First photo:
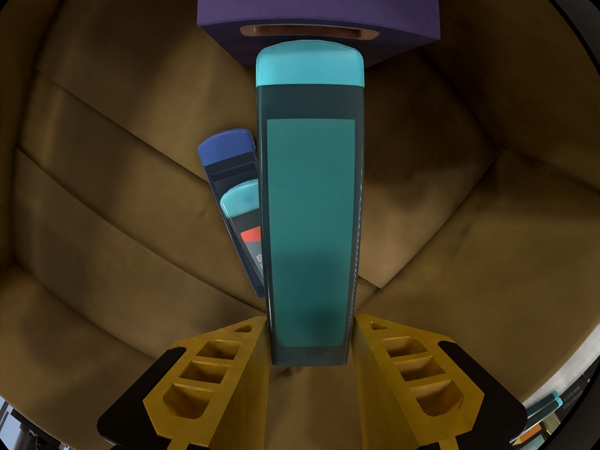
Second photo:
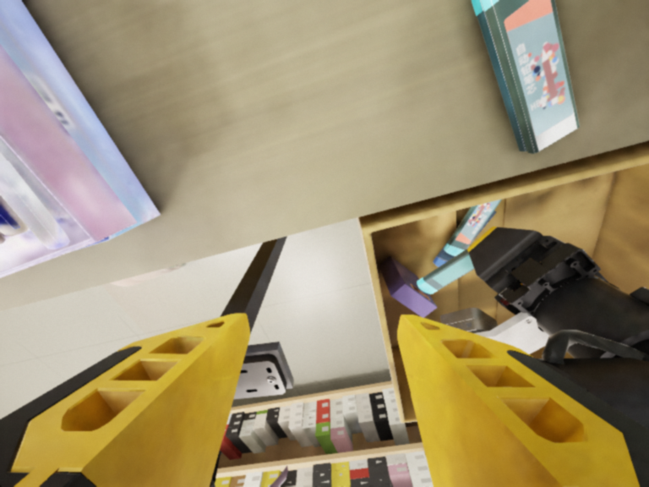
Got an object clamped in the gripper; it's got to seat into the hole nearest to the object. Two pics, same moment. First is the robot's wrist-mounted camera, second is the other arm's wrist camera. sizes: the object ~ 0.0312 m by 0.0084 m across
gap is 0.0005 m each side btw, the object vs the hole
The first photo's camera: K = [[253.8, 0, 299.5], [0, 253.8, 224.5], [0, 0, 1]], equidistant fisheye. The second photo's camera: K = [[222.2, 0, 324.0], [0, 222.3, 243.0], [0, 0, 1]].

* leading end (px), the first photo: [309, 43]
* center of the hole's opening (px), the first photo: [310, 30]
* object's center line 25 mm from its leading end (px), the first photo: [310, 120]
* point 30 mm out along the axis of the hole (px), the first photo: [309, 126]
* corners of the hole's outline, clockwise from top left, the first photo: [252, 26], [368, 30], [359, 38], [255, 35]
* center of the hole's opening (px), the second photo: [420, 292]
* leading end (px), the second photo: [421, 289]
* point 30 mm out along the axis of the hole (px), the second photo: [437, 278]
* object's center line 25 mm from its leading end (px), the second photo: [436, 280]
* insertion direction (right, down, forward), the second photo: [-0.61, 0.71, 0.35]
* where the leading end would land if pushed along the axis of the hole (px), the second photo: [419, 291]
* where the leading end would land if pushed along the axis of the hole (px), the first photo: [309, 32]

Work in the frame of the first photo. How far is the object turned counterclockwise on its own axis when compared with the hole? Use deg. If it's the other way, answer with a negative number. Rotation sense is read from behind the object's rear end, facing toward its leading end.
+4

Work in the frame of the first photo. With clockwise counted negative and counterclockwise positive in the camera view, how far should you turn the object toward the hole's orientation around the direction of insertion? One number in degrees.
-4°

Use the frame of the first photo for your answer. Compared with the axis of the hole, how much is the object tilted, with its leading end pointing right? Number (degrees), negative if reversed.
-1

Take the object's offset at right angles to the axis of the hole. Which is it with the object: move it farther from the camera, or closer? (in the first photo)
Move it closer to the camera, 2.6 mm.

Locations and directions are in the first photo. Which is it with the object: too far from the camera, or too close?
Too far from the camera, 2.6 mm.

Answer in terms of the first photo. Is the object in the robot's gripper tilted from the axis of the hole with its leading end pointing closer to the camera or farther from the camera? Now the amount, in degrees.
10 deg farther

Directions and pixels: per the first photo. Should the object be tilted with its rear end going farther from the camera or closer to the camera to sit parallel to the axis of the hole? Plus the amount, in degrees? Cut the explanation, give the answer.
10 deg farther
